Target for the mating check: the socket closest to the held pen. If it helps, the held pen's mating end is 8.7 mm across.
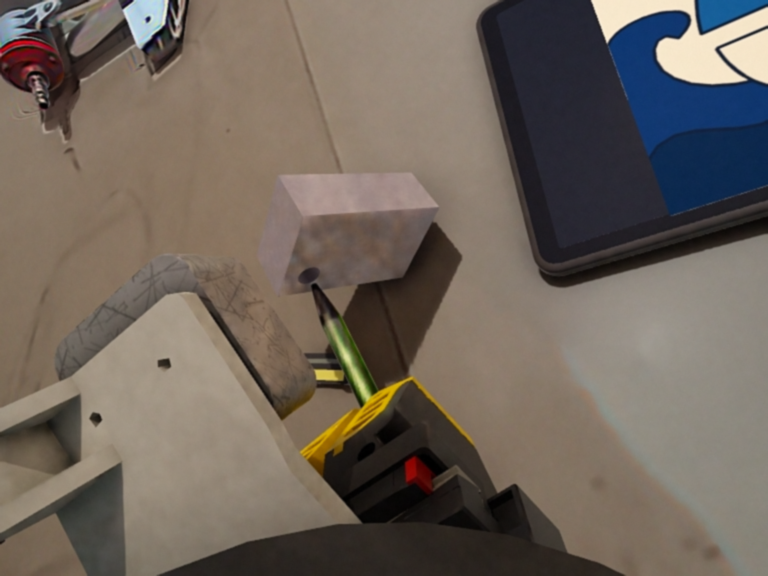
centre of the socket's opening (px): [309, 275]
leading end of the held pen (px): [313, 283]
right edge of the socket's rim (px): [319, 269]
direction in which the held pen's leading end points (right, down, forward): [-0.44, -0.77, 0.46]
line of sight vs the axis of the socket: 54°
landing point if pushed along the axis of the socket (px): [308, 276]
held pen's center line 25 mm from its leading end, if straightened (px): [336, 325]

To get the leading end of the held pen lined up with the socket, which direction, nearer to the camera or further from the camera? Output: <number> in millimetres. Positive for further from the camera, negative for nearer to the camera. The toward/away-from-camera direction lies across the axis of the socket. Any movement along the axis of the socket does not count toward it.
0

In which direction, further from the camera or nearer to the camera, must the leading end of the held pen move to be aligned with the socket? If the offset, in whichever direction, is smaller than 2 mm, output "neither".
neither

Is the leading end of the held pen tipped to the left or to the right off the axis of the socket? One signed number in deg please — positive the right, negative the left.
3

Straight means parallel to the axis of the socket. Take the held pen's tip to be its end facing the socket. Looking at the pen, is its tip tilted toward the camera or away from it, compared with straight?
toward

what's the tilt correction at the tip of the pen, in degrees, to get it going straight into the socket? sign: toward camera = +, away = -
-3°
